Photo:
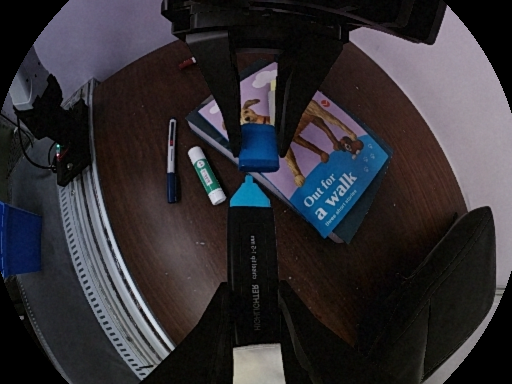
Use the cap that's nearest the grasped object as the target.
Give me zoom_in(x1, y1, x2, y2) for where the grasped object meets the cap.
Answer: zoom_in(200, 130, 310, 240)
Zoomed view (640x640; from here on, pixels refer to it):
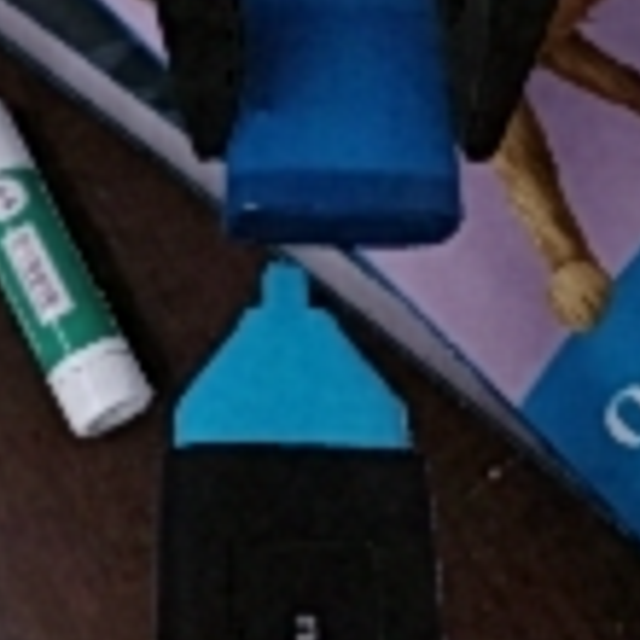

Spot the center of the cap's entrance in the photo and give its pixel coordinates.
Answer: (343, 228)

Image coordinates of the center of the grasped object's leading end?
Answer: (285, 264)

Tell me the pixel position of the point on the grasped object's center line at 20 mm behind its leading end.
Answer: (290, 424)

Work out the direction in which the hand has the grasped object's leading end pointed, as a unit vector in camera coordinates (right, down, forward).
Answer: [-0.05, -0.86, 0.50]

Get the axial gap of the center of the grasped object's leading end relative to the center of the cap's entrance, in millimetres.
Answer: 4.0

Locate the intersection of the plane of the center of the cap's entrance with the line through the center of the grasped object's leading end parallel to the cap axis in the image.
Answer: (284, 230)

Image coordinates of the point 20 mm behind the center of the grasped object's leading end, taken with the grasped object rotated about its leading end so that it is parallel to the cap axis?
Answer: (289, 442)

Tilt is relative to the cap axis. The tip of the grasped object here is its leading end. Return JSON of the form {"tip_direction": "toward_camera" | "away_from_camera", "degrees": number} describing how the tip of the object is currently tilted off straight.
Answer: {"tip_direction": "away_from_camera", "degrees": 18}

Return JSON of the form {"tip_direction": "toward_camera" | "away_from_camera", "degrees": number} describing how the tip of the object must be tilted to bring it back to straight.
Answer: {"tip_direction": "toward_camera", "degrees": 18}

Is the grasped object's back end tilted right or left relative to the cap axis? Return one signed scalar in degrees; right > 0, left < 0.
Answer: 1
